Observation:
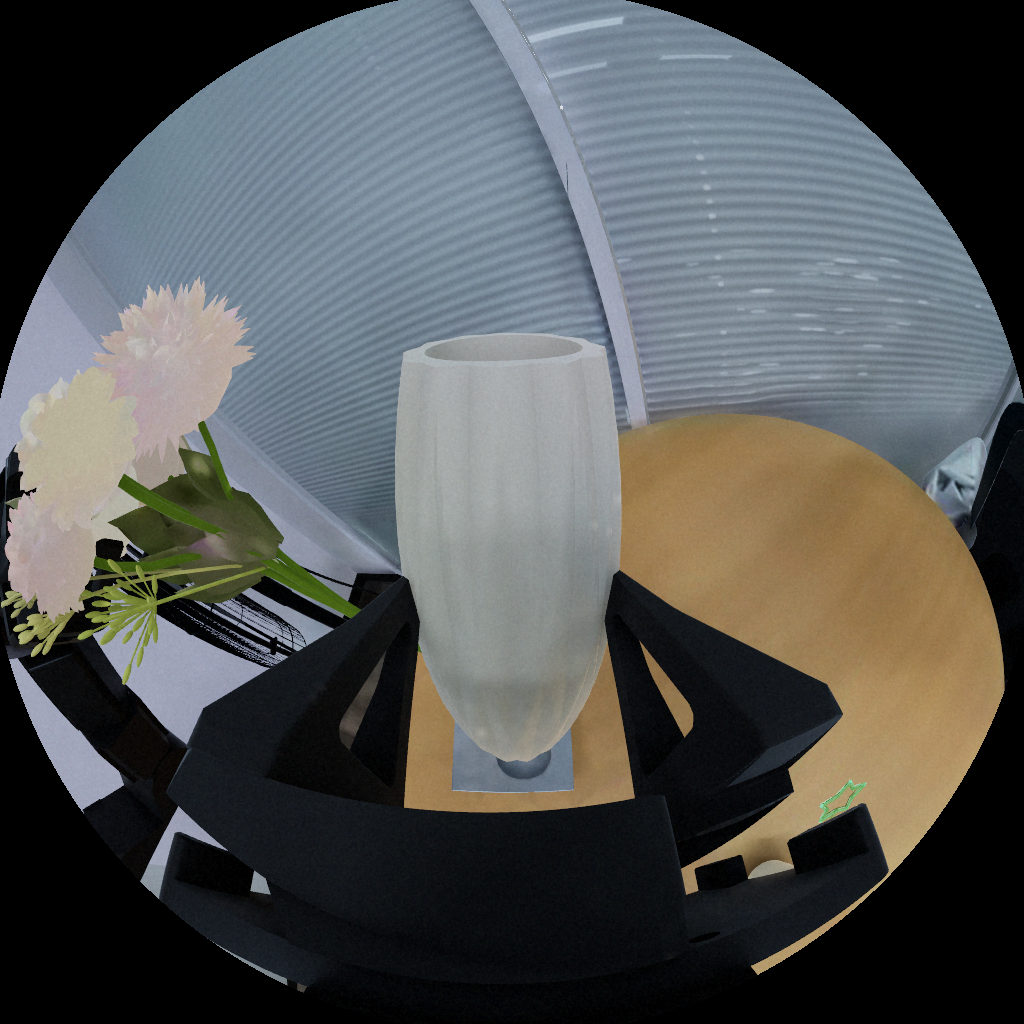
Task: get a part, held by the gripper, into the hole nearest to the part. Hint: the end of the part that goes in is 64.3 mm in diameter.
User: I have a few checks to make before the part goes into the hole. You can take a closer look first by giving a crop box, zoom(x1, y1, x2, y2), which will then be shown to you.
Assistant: zoom(250, 380, 710, 840)
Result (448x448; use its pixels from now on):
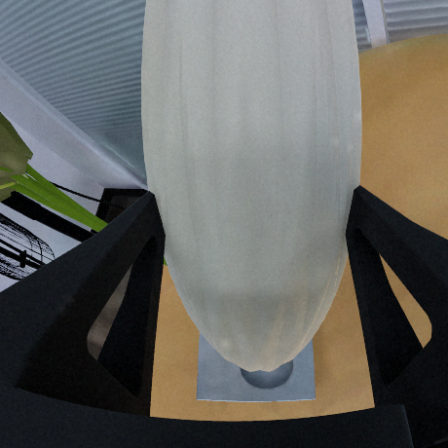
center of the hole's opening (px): (266, 361)
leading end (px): (259, 338)
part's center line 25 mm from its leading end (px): (259, 324)
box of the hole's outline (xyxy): [237, 334, 295, 388]
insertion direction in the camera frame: [0.03, 0.69, 0.73]
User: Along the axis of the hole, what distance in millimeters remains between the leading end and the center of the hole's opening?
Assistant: Unclear from nearly end-on: probably 145 to 189 mm. A look from the side would help.
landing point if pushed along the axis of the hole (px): (262, 362)
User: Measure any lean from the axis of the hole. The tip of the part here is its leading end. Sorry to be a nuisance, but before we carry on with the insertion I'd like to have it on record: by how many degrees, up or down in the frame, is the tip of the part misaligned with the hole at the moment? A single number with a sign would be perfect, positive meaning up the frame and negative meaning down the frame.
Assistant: -11°
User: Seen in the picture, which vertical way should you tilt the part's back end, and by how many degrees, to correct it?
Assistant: Down, 11°
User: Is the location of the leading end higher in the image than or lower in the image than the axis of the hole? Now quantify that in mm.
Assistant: 0 mm
